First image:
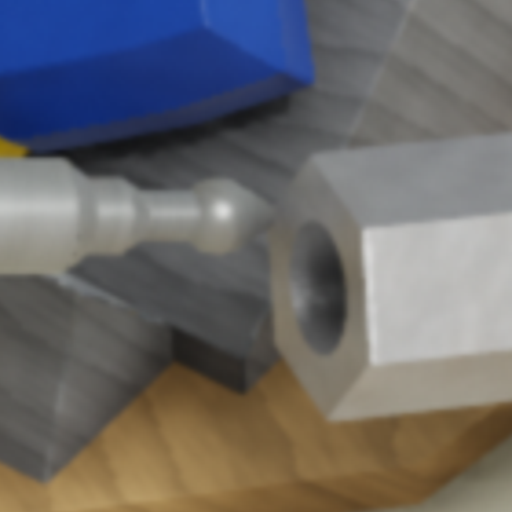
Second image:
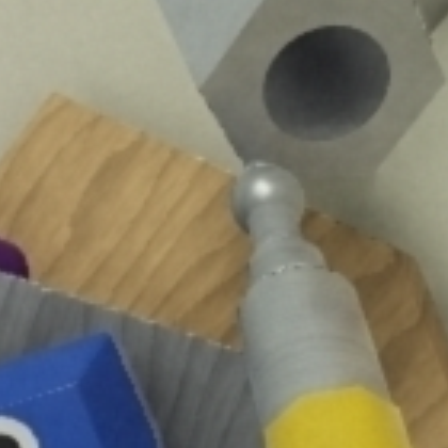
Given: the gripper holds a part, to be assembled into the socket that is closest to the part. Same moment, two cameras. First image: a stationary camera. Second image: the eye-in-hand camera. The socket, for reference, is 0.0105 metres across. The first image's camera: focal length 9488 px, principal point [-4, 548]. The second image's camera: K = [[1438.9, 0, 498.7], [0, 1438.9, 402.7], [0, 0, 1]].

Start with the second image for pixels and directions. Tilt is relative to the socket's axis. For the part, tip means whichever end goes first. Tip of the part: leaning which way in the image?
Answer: Right
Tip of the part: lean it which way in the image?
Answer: Left
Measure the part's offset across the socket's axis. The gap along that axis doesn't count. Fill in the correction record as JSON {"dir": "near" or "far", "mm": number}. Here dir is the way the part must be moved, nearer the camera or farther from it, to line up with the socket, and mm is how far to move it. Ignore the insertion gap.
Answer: {"dir": "near", "mm": 3.9}
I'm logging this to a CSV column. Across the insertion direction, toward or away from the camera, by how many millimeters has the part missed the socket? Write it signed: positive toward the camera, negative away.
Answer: -3.9
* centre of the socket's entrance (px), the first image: [318, 288]
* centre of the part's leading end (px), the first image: [271, 216]
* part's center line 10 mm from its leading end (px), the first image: [152, 215]
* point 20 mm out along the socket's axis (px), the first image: [79, 314]
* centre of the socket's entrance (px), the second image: [327, 85]
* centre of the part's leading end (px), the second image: [257, 167]
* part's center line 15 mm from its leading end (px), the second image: [291, 288]
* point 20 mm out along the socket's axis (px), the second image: [412, 235]
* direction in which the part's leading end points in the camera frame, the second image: [-0.28, -0.71, 0.65]
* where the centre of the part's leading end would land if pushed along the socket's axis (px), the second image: [256, 165]
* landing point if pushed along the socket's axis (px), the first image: [275, 215]
